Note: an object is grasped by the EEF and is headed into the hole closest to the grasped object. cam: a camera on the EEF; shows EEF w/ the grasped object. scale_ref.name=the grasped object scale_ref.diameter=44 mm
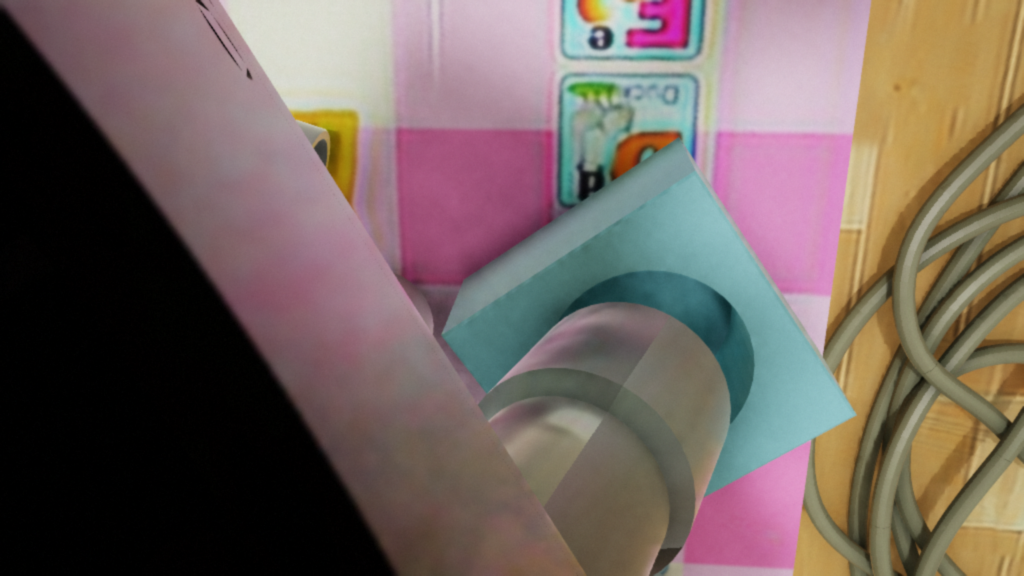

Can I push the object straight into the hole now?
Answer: No. Tilt the object's rear end 17° right and 3° away from the camera, pivoting on its leading end. Shift the object 0.006 m right. Then push it straight in.

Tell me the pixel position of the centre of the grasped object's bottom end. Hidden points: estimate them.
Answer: [626, 399]

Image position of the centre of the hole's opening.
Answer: [648, 368]

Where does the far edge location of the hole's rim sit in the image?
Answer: [658, 459]

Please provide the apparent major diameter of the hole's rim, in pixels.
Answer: 208

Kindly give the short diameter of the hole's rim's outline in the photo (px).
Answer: 188

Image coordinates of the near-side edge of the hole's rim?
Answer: [638, 270]

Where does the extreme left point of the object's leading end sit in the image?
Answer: [531, 396]

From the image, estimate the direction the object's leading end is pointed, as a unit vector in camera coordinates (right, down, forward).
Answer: [0.38, -0.30, 0.88]

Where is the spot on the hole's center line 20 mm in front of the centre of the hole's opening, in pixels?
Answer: [654, 408]

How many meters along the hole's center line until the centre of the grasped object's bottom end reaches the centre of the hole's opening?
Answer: 0.014 m

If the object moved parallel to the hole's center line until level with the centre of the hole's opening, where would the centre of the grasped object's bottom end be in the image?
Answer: [624, 371]

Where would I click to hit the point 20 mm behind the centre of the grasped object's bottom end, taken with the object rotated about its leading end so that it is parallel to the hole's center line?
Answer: [630, 445]
